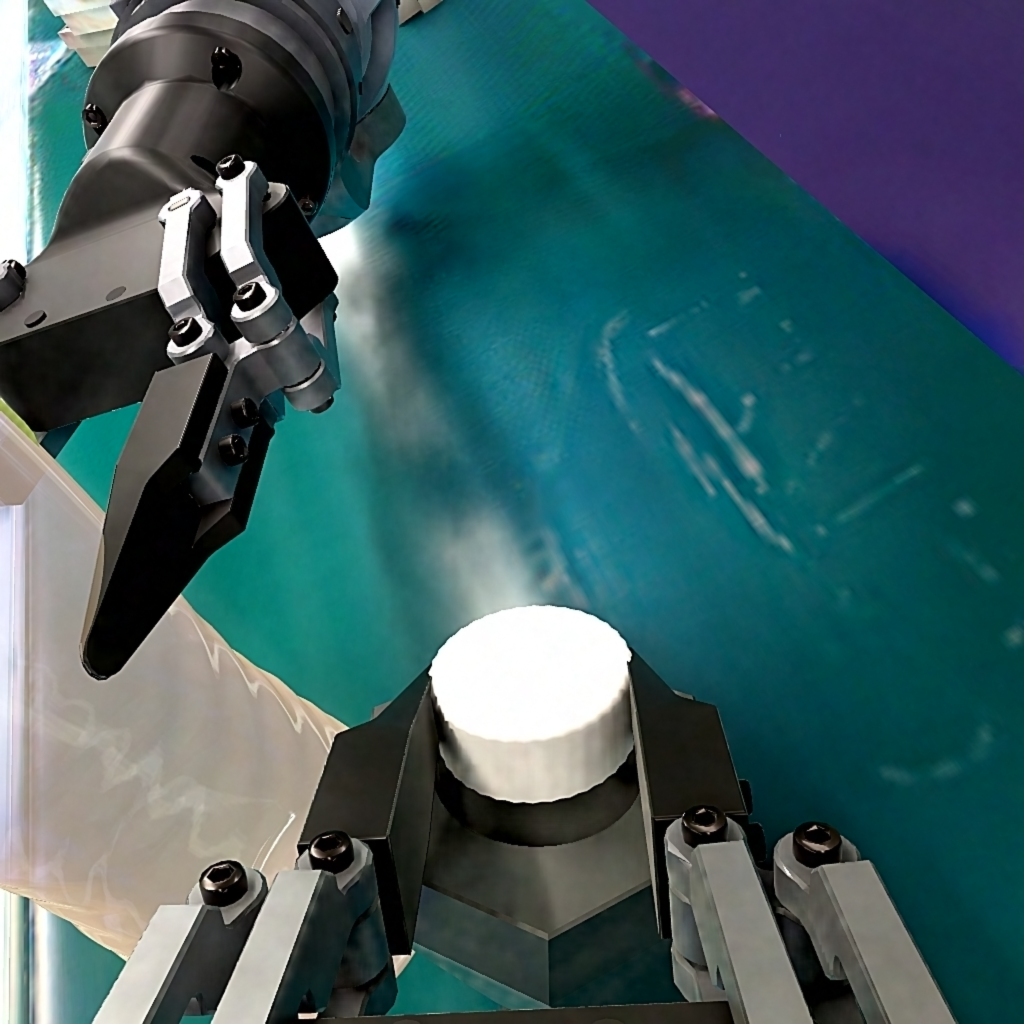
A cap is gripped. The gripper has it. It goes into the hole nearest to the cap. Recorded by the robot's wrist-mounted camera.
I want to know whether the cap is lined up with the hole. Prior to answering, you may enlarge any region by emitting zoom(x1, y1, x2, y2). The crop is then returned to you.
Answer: zoom(320, 590, 660, 930)
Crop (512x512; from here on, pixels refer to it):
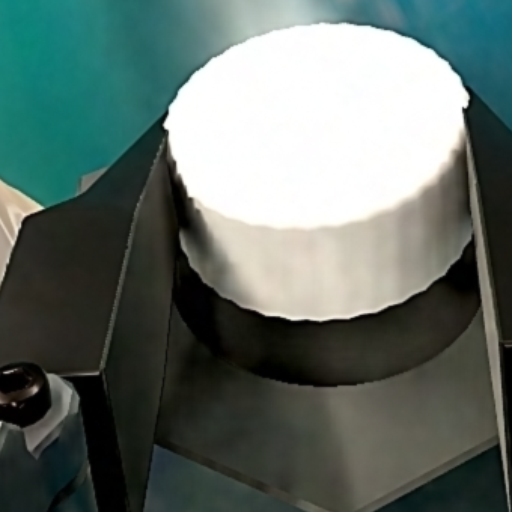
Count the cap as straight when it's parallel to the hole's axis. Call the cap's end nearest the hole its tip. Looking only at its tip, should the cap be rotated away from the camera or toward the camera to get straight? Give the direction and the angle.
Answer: Toward the camera, 1.7°
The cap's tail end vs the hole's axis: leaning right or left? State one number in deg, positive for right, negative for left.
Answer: -4.7
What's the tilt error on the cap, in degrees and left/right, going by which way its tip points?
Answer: 4.7° right
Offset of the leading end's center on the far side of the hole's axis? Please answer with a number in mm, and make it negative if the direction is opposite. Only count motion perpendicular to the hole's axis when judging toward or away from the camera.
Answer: 2
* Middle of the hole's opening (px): [327, 264]
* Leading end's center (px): [327, 208]
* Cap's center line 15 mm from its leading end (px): [315, 113]
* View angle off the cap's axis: 47.3°
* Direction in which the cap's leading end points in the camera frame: [0.11, 0.85, 0.51]
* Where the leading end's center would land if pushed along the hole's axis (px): [328, 254]
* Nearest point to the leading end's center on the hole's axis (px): [326, 218]
